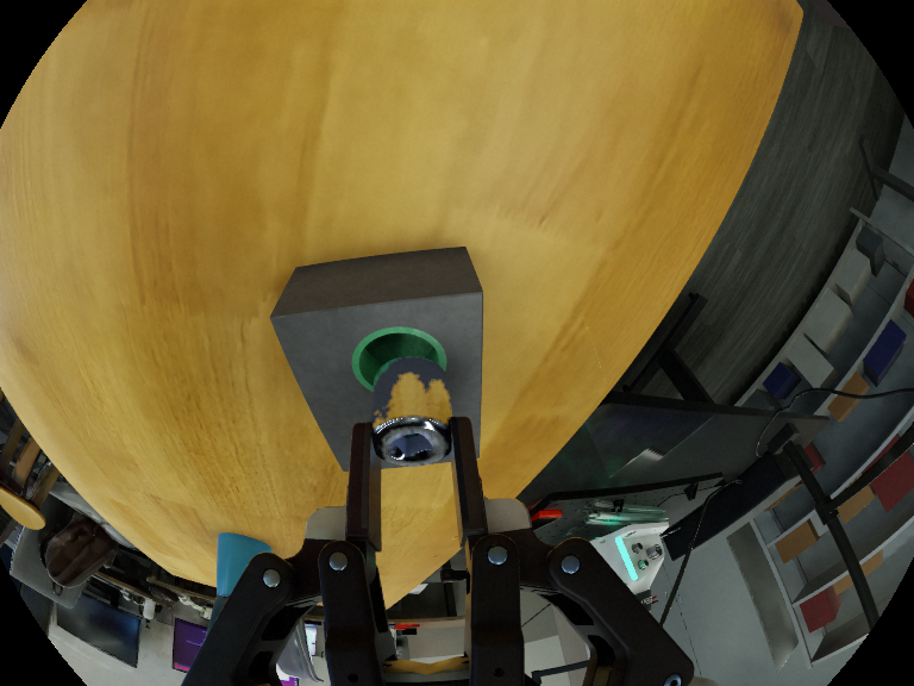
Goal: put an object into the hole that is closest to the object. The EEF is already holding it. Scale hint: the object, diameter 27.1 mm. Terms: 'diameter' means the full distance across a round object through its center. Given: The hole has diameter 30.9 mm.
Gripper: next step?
Shift the object 4 mm to the left and 2 mm nearer to the camera. Then guide it straight in.
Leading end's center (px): [410, 383]
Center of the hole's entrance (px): [399, 365]
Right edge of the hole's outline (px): [439, 364]
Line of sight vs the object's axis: 45°
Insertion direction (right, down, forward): [-0.13, -0.63, 0.77]
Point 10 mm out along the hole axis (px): [399, 384]
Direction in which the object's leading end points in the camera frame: [-0.11, -0.63, 0.77]
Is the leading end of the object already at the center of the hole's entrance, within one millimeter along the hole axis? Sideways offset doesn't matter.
No
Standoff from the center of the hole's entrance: 8 mm
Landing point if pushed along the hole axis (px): [410, 368]
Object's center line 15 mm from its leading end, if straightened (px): [412, 415]
